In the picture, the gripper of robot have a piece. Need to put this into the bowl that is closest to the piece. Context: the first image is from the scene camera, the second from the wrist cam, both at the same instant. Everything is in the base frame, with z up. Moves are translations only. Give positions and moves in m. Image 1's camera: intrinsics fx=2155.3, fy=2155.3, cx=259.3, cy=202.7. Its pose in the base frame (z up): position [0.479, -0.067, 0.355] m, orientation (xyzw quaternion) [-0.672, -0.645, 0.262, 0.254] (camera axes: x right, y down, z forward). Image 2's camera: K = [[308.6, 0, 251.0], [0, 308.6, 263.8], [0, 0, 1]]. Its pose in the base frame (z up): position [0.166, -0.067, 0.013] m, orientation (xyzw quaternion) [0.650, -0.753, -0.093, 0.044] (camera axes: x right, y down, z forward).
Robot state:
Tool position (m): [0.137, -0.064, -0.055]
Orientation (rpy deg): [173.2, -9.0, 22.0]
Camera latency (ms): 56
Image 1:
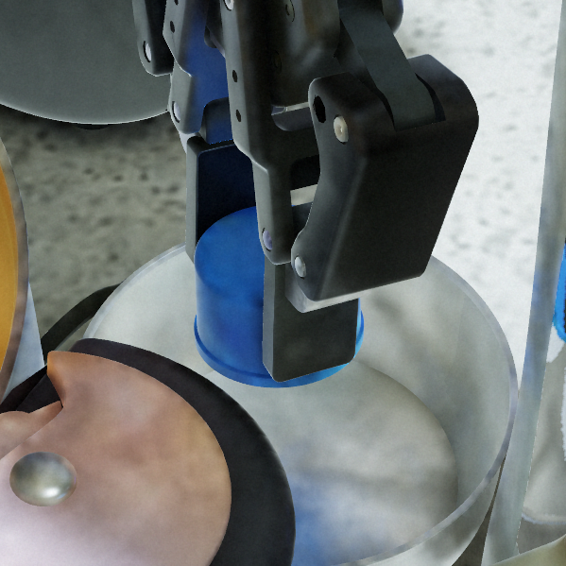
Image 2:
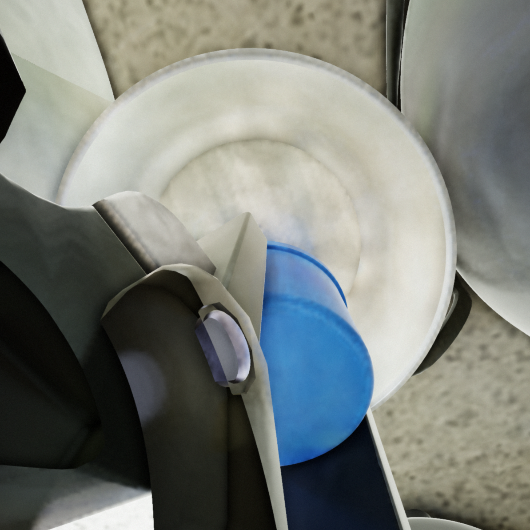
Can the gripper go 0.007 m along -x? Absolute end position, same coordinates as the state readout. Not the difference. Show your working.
Now at [0.137, -0.064, -0.055]
Move by [-0.007, 0.000, 0.000]
x: 0.137 - 0.007 = 0.130
y: -0.064 + 0.000 = -0.064
z: -0.055 + 0.000 = -0.055
=> [0.130, -0.064, -0.055]
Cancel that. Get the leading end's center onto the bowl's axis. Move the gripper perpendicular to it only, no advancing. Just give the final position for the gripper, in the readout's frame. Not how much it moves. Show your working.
Now at [0.137, -0.064, -0.055]
Move by [0.010, 0.003, 0.000]
x: 0.137 + 0.010 = 0.147
y: -0.064 + 0.003 = -0.061
z: -0.055 + 0.000 = -0.055
=> [0.147, -0.061, -0.055]
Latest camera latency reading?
56 ms
